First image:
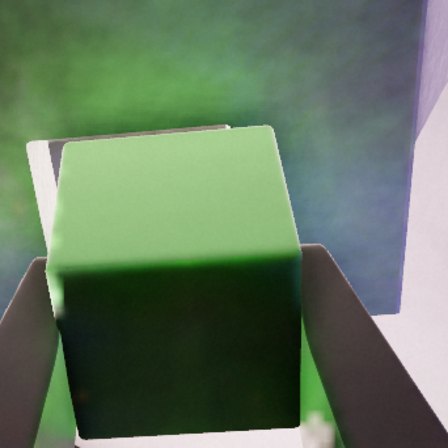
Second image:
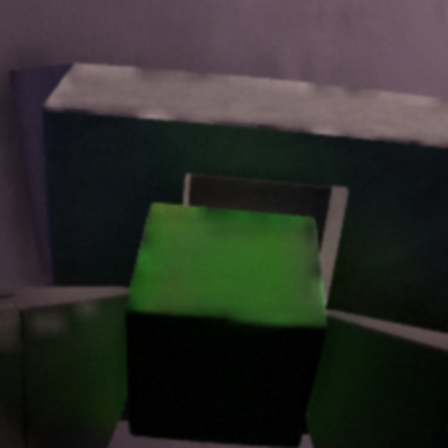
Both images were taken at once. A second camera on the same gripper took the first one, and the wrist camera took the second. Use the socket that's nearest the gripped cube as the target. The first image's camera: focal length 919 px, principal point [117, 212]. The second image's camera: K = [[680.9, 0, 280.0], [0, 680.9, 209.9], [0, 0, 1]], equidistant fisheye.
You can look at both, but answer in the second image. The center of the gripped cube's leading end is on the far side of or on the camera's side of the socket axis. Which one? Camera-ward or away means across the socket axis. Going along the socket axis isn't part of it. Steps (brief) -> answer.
The second image: leading end at [226, 273], socket at [259, 248]
The first image: leading end at [174, 216], socket at [137, 214]
Let g be the gap along the axis, d the offset away from the second image's camera, and s the offset to the right in the second image
s ≈ -5.6 mm
In the second image it looks 4.3 mm out along the axis: 0.56 g + 0.83 d + 0.03 s = 4.3
In the first image it looks 0.2 mm out along the axis: 0.61 g - 0.78 d + 0.14 s = 0.2
Solving: g = 4.6 mm, d = 2.3 mm
So: far side

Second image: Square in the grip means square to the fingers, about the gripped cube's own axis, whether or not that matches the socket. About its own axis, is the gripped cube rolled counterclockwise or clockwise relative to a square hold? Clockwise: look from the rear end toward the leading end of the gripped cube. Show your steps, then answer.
Across its leading end, its midline runs from [149, 266] to [304, 279]
Square in the fingers, that would run from [149, 264] to [303, 281]
So it's rolled about 2° counterclockwise
So: counterclockwise

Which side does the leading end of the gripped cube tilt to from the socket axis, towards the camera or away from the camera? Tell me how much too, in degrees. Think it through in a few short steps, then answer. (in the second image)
If it were straight, the gripped cube would be seen about 36° from end-on
It's seen about 38° from end-on
Its rear end leans 38 - 36 = 2° away from the camera, so its leading end points towards the camera
So: towards, 2°
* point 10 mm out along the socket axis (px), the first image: [137, 260]
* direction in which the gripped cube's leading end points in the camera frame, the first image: [0.02, -0.57, 0.82]
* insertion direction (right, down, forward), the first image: [0.02, -0.60, 0.80]
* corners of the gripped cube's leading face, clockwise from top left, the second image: [150, 200], [315, 215], [293, 335], [149, 323]
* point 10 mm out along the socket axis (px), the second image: [259, 282]
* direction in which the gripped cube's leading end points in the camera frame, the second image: [-0.02, -0.54, 0.84]
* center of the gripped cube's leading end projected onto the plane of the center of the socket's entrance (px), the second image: [227, 258]
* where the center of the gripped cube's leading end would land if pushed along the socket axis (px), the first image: [174, 197]

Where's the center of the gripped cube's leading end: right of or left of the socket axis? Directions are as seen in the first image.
right

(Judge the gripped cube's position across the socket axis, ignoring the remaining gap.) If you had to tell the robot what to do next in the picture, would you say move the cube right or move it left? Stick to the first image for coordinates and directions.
I'd say move it left.
